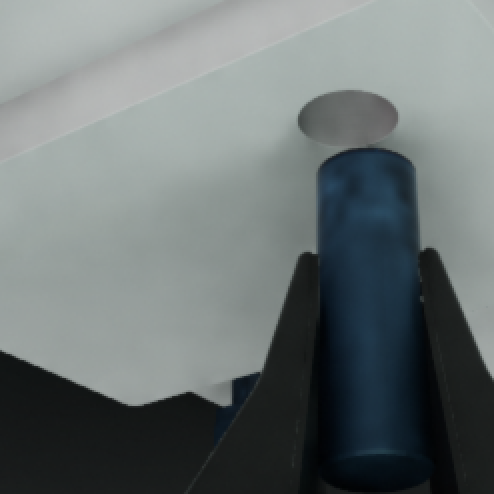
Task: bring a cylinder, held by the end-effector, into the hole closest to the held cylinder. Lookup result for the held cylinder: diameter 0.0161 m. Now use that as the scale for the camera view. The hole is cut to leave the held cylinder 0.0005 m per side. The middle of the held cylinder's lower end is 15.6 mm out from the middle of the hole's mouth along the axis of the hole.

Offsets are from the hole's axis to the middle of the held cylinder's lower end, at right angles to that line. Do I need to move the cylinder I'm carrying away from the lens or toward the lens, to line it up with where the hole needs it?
I need to move it away from the lens.
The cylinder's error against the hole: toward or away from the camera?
Toward
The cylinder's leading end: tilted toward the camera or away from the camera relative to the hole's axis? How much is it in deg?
3° away
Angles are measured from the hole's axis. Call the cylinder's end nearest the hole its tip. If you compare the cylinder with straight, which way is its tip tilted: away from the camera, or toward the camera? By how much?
Away from the camera, 3 degrees
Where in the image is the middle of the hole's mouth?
(348, 120)
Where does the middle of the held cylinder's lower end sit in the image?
(366, 174)
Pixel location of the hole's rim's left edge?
(298, 122)
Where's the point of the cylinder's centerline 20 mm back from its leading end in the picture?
(370, 284)
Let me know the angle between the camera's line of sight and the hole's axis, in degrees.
55
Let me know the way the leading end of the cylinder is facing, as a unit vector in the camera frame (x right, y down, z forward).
[-0.02, -0.84, 0.54]
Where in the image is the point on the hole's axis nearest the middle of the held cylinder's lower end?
(351, 198)
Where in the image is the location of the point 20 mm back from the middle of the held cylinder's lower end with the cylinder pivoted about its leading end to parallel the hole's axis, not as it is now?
(371, 287)
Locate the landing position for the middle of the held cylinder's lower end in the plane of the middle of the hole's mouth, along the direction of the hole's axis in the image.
(362, 95)
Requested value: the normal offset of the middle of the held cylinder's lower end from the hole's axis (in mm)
7.7
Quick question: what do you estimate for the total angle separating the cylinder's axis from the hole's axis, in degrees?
3
